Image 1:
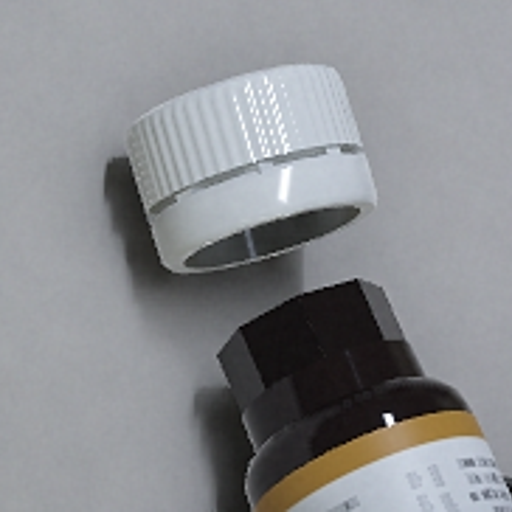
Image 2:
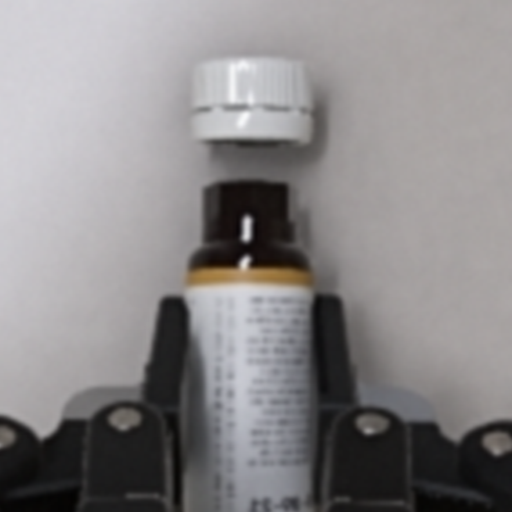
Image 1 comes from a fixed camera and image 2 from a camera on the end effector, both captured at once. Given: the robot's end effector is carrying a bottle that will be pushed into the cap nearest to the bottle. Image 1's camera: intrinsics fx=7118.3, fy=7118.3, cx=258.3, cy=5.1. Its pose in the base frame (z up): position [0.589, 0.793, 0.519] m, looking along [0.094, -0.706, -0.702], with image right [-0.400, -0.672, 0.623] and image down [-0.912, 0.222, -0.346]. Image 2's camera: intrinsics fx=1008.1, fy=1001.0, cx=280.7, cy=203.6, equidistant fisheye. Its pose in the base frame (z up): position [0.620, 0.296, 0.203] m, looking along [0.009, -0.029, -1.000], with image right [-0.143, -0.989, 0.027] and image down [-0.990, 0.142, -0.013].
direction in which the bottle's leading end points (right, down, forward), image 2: [0.00, -0.99, 0.17]
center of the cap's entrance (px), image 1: (271, 237)
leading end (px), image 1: (299, 320)
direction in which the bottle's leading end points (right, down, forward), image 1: [-0.39, -0.87, 0.31]
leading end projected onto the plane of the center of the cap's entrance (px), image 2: (251, 141)
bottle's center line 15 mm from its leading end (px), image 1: (358, 454)
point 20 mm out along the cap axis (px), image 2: (250, 246)
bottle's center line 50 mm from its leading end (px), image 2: (249, 453)

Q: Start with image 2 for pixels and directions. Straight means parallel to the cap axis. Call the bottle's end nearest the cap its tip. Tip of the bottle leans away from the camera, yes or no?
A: Yes

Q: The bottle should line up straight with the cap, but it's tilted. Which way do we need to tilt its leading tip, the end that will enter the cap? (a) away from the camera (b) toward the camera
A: b
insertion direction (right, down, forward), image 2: [0.01, -1.00, 0.01]
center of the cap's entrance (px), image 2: (251, 141)
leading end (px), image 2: (250, 188)
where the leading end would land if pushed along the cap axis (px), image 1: (273, 236)
